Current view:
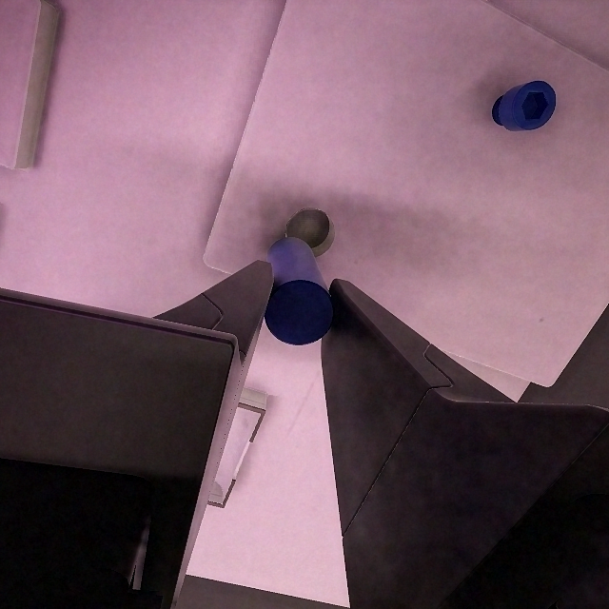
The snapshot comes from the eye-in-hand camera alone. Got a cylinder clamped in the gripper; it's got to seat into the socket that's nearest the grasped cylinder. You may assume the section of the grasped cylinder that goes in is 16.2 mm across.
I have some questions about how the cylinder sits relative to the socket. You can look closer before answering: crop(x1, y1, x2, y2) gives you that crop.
crop(200, 170, 370, 340)
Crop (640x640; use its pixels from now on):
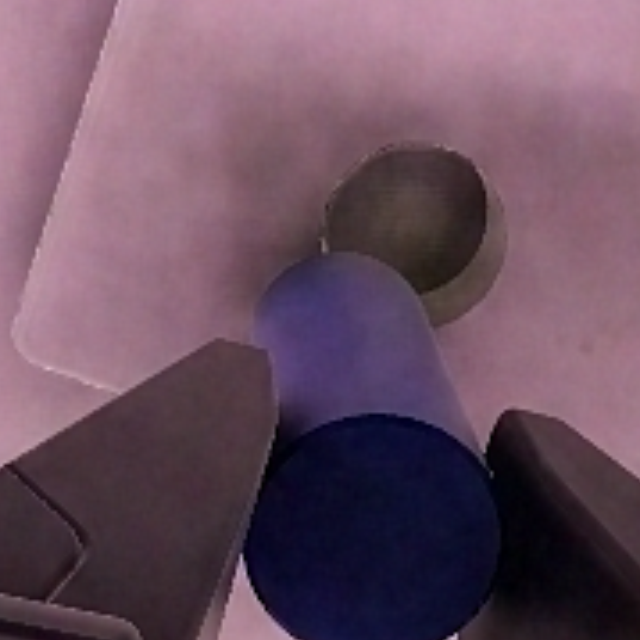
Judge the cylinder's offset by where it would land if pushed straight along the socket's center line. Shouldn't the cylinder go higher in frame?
Yes
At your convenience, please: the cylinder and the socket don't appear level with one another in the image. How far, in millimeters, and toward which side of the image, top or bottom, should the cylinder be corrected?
Toward the top, 8.6 mm
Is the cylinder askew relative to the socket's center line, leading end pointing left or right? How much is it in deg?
0 degrees
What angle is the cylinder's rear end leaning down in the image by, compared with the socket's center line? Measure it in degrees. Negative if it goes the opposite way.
0
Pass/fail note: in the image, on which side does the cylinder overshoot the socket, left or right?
Left
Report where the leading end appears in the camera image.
x=340, y=339
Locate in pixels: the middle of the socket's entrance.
x=414, y=238
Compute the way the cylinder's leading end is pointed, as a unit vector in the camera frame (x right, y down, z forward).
[-0.07, -0.35, 0.94]
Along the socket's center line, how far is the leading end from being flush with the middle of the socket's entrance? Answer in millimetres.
Unclear from nearly end-on: roughly 0 to 14 mm. A side view would settle it.
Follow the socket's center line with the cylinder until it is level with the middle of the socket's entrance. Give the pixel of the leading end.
x=339, y=332
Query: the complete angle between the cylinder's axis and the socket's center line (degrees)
0 degrees
